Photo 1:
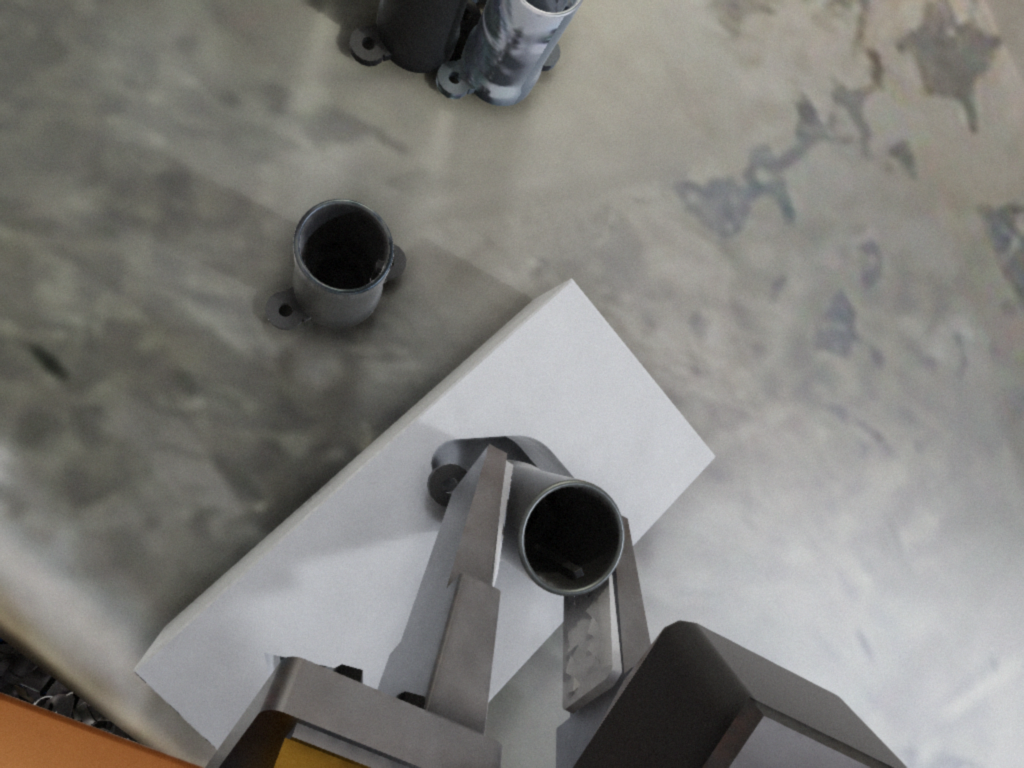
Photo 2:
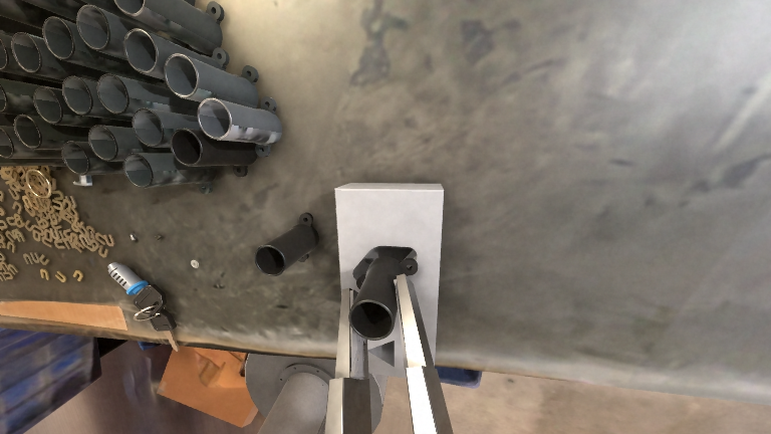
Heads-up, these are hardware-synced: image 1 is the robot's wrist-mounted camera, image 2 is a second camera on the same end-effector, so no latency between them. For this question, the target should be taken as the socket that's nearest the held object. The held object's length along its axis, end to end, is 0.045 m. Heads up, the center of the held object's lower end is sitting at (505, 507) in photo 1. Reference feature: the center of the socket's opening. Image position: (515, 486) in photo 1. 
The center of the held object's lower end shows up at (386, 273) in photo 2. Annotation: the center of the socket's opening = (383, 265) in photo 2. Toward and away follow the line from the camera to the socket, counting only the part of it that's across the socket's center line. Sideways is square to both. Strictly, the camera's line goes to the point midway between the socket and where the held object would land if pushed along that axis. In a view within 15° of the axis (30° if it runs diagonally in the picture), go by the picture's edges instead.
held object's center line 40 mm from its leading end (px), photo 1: (563, 533)
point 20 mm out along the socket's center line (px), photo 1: (541, 495)
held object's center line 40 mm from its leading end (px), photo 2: (373, 314)
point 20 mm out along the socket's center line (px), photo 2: (377, 281)
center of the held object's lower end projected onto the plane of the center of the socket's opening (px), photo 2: (386, 273)
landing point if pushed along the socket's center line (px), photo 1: (504, 507)

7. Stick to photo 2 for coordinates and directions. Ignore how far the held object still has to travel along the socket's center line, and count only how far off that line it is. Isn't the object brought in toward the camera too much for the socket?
No
